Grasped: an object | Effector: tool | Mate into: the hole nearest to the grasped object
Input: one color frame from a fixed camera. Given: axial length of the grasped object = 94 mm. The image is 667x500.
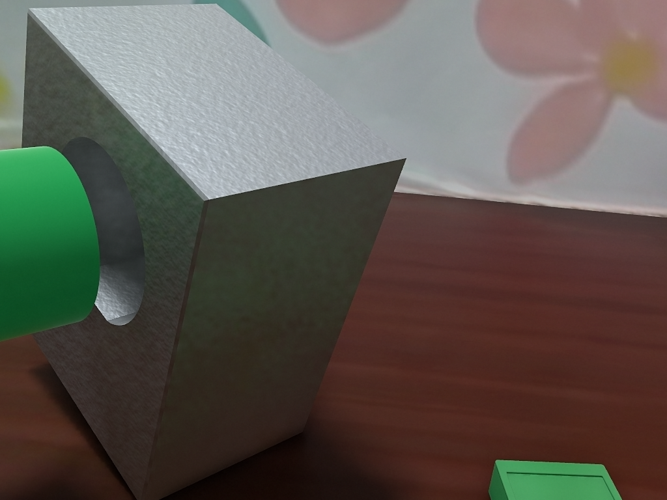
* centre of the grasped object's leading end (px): [56, 235]
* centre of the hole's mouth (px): [96, 232]
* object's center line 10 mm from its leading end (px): [14, 242]
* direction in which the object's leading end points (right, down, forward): [0.73, -0.18, 0.66]
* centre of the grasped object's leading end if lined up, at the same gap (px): [56, 241]
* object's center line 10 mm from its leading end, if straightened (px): [14, 244]
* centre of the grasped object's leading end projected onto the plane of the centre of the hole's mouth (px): [97, 226]
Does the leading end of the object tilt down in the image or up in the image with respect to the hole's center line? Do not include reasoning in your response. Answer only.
down
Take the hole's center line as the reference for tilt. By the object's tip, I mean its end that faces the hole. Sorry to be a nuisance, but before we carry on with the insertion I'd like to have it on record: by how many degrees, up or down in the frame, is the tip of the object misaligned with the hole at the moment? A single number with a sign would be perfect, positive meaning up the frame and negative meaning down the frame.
-2°
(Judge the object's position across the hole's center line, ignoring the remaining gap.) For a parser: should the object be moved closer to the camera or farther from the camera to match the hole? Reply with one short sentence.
It should be moved farther from the camera.
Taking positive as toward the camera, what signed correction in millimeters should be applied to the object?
-1.4 mm
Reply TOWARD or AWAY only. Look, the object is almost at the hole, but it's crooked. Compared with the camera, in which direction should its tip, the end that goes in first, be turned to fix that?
TOWARD
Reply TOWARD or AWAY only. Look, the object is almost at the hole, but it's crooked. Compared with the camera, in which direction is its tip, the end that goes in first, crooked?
AWAY
